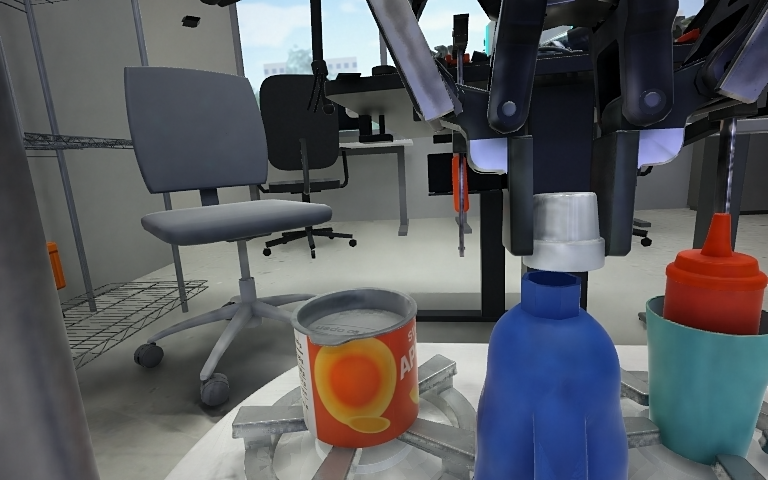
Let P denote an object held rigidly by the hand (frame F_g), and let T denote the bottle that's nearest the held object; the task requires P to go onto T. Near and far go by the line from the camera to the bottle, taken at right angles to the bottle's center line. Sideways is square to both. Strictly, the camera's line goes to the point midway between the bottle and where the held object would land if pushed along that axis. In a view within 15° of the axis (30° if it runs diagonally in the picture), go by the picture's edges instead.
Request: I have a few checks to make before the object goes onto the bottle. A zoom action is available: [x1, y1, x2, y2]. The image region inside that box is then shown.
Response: [480, 180, 650, 350]
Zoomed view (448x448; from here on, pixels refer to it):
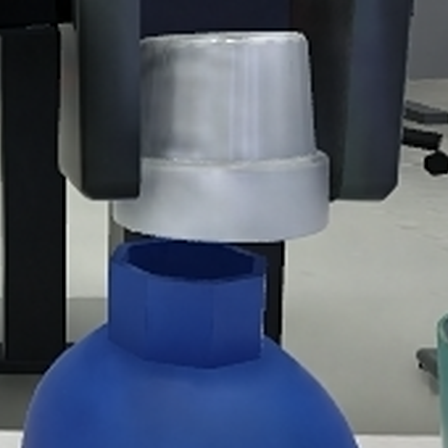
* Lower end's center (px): (216, 222)
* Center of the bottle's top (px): (186, 258)
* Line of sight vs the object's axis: 78.0°
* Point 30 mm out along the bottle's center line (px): (194, 28)
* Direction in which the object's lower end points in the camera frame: [0.05, 0.99, 0.15]
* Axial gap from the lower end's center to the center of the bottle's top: 6 mm
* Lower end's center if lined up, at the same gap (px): (188, 216)
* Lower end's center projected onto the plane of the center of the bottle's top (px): (214, 264)
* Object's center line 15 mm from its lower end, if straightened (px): (220, 105)
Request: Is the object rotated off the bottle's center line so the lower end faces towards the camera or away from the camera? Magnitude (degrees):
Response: Towards, 3.4°
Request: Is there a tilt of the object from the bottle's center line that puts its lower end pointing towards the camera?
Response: Yes
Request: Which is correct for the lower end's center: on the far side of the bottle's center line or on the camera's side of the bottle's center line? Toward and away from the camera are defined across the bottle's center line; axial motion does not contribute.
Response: Camera's side
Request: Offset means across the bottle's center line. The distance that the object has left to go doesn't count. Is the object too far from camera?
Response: No
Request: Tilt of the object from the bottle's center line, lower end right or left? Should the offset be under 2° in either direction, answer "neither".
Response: neither
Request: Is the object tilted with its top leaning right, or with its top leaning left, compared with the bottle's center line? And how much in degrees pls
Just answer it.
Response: Left, 0.9°
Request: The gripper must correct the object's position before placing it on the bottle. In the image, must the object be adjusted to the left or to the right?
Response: To the left
